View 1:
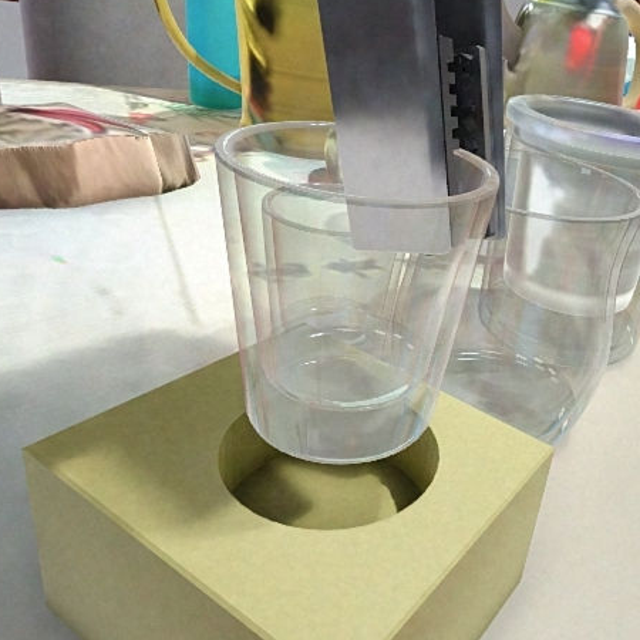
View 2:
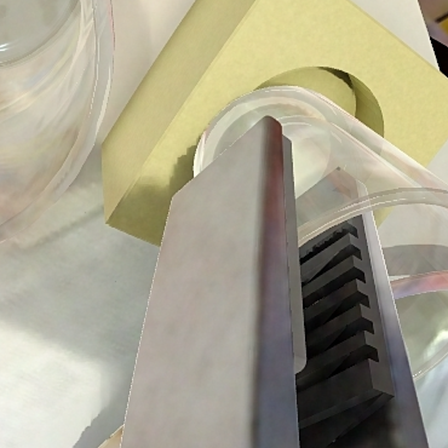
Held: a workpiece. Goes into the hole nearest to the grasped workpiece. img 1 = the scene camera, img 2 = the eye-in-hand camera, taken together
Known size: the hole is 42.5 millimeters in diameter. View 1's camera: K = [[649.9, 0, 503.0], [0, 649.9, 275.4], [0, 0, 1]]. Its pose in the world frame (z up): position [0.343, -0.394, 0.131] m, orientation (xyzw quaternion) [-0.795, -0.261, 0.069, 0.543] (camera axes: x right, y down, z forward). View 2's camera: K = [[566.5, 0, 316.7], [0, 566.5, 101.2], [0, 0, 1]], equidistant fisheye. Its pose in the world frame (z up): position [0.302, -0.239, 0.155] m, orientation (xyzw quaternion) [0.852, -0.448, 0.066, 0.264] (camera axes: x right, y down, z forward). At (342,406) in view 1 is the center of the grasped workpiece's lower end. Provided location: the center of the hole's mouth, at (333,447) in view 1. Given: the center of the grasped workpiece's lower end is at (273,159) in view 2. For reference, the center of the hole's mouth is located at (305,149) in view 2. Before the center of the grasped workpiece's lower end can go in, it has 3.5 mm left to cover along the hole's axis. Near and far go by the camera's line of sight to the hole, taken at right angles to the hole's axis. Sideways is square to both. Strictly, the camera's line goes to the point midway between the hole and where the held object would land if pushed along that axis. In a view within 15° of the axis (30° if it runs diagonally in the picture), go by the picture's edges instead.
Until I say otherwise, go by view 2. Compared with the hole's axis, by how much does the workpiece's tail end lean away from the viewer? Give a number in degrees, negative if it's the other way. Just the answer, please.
0

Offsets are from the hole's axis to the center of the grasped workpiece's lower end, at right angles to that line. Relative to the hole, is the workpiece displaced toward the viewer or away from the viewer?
Toward the viewer

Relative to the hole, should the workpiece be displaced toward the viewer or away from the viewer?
Away from the viewer
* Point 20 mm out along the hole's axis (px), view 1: (340,363)
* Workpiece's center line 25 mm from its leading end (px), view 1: (352,301)
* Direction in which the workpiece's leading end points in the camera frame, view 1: [-0.17, 0.90, 0.40]
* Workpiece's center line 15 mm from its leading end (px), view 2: (293,193)
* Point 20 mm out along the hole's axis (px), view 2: (336,192)
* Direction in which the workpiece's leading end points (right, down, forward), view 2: [-0.35, -0.39, 0.85]
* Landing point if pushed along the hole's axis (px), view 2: (269,152)
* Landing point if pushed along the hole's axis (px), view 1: (341,419)

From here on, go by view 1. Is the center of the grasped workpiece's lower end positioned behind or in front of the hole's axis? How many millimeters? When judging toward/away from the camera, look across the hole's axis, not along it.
9.0 mm behind

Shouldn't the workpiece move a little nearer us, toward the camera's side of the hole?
Yes

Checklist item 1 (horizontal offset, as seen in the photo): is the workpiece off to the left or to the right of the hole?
Right
